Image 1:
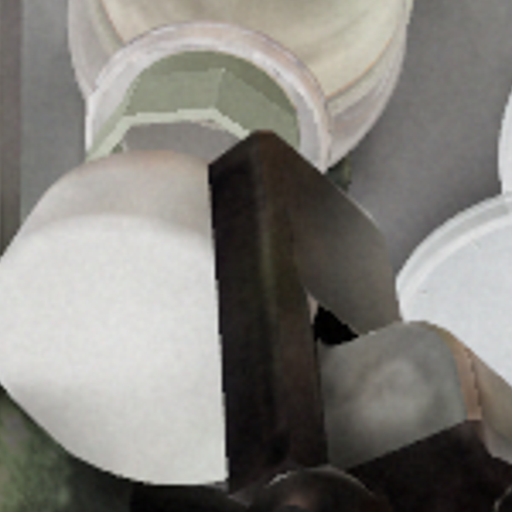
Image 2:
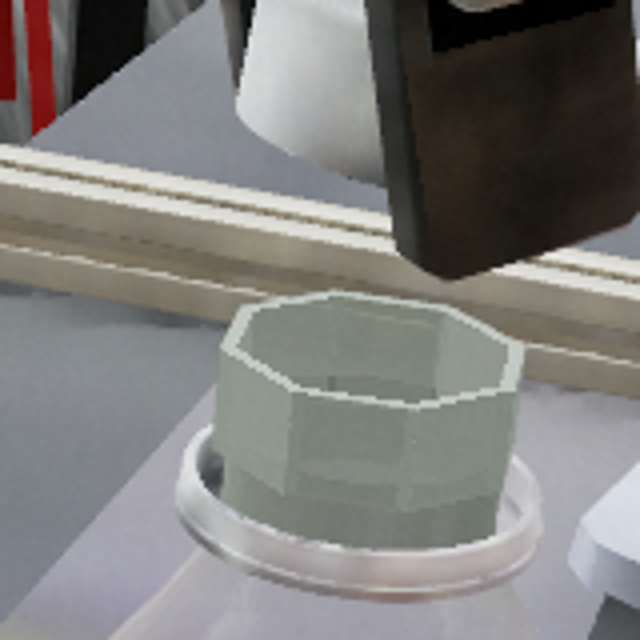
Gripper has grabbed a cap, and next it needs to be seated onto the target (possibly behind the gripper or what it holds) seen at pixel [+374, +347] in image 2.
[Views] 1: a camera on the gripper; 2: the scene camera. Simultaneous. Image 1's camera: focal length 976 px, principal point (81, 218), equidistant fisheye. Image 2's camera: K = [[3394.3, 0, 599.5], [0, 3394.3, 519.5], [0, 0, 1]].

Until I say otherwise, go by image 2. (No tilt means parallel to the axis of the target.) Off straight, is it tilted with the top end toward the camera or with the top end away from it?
Top away
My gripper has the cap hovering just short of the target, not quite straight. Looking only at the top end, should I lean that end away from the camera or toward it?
Toward the camera.
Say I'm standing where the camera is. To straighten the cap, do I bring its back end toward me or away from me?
Toward
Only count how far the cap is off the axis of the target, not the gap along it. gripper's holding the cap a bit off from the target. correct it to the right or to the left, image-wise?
to the left
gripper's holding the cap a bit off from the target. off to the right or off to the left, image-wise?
to the right
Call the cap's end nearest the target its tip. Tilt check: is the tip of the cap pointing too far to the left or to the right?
left
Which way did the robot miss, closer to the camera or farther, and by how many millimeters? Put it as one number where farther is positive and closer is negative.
-2.0 mm
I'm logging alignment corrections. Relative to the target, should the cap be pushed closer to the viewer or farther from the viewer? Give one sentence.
It should be pushed farther from the viewer.
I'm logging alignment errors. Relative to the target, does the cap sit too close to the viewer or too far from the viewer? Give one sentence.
It sits too close to the viewer.
